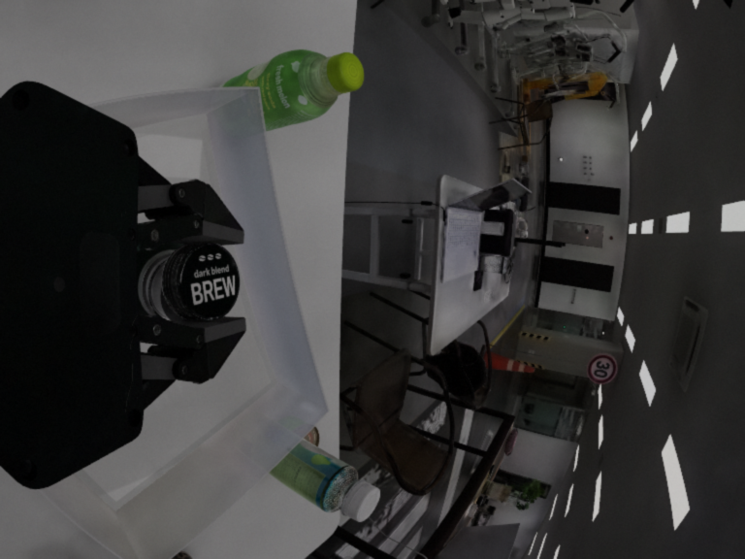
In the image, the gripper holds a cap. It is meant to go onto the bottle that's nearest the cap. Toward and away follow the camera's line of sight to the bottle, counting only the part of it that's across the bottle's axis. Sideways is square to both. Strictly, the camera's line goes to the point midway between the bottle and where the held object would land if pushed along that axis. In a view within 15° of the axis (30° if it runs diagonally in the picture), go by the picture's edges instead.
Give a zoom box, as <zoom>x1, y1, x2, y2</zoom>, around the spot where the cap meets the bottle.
<zoom>130, 230, 270, 370</zoom>
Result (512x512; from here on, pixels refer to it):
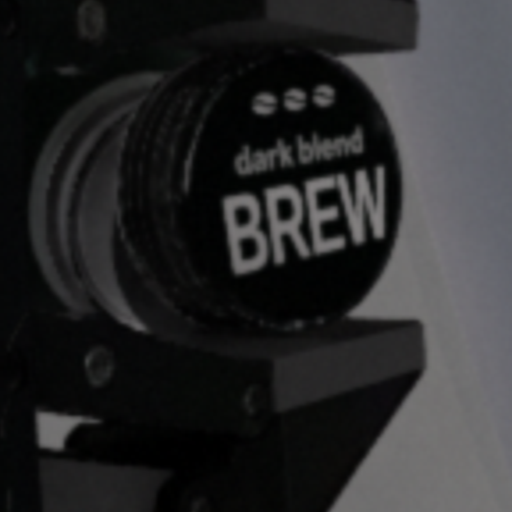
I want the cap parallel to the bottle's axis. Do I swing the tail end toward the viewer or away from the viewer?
Toward
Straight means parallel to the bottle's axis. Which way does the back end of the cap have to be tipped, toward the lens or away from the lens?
Toward the lens
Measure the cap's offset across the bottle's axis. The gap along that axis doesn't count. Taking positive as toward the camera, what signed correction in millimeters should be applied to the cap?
-4.4 mm
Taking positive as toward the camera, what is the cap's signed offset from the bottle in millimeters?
+4.4 mm
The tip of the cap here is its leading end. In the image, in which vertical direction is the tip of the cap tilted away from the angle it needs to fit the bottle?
Down
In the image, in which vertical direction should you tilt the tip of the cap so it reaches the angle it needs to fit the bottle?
Up
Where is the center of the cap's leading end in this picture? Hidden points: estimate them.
x=229, y=190
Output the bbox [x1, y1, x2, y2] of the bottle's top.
[113, 122, 314, 349]
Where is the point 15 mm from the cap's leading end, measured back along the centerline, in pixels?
x=288, y=188
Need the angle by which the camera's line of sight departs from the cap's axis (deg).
32°
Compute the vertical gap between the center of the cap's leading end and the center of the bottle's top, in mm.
7.2 mm
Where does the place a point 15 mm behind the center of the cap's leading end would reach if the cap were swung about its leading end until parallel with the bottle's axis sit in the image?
x=277, y=207
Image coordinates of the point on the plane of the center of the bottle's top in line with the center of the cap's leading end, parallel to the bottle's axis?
x=209, y=182
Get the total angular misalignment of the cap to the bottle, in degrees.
11°
